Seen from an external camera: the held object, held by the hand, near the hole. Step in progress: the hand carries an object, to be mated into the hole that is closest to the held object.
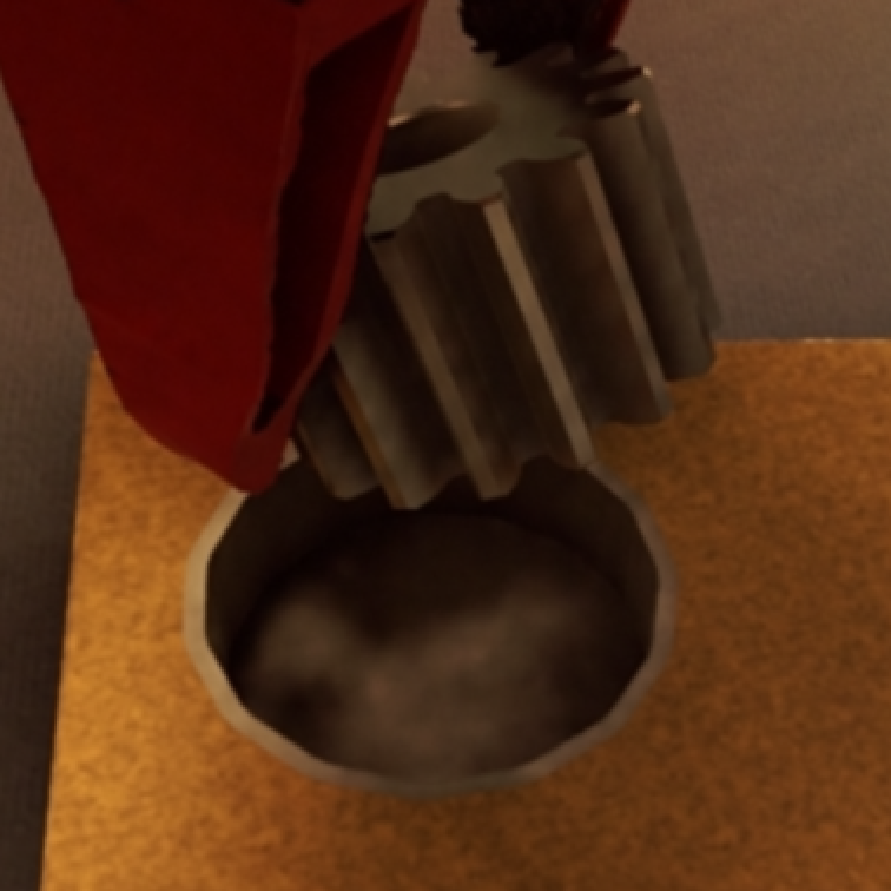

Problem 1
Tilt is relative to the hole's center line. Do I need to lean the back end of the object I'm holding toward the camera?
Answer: Yes.
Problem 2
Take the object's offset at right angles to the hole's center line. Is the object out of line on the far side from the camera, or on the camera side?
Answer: On the far side from the camera, 15 mm.
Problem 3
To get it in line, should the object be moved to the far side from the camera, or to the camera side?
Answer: To the camera side, 15 mm.
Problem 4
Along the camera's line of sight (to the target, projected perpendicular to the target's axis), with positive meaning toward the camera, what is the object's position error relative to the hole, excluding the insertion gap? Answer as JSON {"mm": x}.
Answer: {"mm": -15}
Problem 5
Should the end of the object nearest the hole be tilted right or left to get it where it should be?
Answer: left
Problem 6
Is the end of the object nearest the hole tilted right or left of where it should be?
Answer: right
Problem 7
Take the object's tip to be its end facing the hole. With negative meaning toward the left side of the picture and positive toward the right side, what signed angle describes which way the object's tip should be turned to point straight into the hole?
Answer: -20°
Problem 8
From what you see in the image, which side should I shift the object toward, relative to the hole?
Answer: The left
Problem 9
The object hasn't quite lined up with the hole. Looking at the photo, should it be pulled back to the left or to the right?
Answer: It should be pulled back to the left.
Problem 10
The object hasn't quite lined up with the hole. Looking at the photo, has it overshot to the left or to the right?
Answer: It has overshot to the right.
